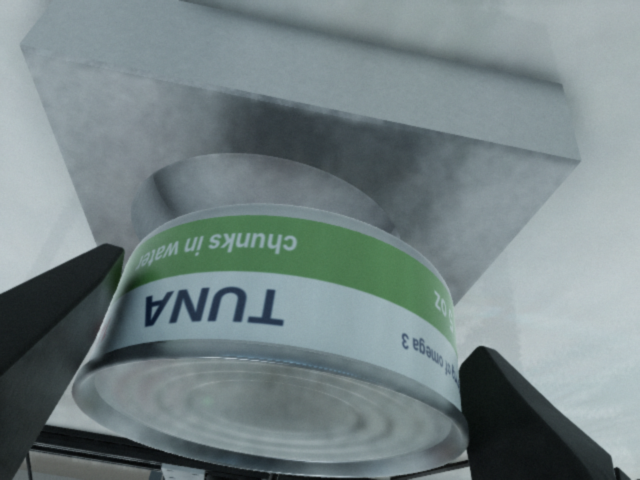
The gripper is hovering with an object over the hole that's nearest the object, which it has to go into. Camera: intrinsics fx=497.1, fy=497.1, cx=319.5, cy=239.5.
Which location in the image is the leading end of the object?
[291, 298]
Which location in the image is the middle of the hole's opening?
[266, 249]
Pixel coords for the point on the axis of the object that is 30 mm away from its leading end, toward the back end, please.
[274, 412]
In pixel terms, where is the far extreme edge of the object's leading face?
[276, 356]
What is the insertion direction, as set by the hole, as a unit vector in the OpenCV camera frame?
[0.11, -0.82, 0.57]
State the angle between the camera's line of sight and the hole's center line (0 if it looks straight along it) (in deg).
58 degrees
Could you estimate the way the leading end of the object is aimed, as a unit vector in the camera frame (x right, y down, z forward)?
[0.10, -0.80, 0.59]
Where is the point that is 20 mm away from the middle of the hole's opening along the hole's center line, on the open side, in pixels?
[255, 304]
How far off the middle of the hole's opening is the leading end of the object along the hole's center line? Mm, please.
24.7 mm
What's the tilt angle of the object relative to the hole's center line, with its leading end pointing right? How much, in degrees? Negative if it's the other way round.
-1
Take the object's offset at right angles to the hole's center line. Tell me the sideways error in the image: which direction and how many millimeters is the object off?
Right, 9.6 mm
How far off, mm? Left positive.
-9.6 mm
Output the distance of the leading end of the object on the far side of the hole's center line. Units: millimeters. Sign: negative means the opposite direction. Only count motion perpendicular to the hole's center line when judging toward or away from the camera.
-17.0
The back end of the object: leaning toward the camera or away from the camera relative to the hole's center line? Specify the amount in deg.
toward, 1 degree
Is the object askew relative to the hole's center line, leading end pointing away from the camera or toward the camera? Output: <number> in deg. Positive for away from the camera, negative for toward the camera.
1
